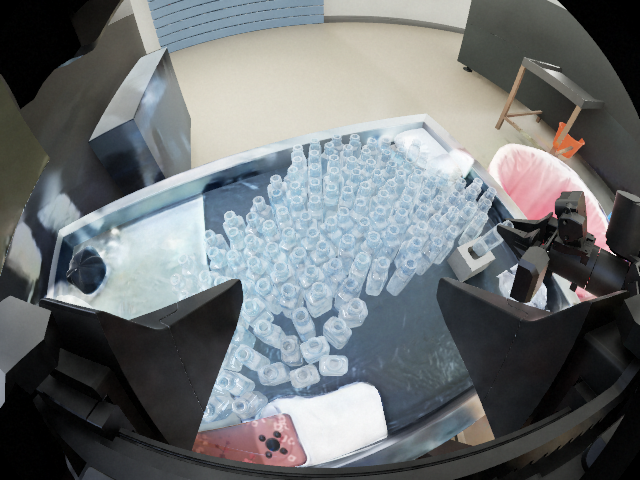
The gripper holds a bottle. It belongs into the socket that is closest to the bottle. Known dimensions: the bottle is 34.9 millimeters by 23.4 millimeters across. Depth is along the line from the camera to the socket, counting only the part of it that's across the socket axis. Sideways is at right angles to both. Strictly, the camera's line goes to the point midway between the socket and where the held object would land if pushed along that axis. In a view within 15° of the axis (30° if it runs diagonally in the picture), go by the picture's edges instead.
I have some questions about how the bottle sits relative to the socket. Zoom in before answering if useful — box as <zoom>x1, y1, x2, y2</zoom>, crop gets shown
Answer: <zoom>430, 200, 530, 300</zoom>
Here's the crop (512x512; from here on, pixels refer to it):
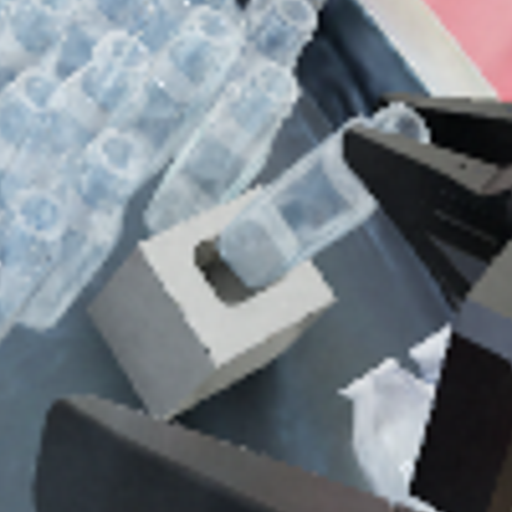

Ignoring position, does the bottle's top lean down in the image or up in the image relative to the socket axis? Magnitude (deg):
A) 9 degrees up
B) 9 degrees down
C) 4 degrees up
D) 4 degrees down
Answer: B

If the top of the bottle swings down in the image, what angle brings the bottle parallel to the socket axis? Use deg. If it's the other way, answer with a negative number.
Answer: -9

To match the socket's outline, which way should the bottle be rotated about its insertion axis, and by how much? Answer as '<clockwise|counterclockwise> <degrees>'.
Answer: clockwise 15

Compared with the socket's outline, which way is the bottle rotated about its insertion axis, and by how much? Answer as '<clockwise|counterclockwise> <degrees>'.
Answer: counterclockwise 15

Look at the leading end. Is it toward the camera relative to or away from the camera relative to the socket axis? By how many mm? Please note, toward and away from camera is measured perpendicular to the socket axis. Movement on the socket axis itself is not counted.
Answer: Unclear from this view: somewhere between 1.0 mm toward and 10.0 mm away. A closer look or another angle would help.
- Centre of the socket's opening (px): [241, 261]
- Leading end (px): [256, 243]
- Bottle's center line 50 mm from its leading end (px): [346, 178]
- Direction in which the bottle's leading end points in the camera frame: [-0.07, 0.41, 0.91]
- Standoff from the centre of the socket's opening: 5.2 mm
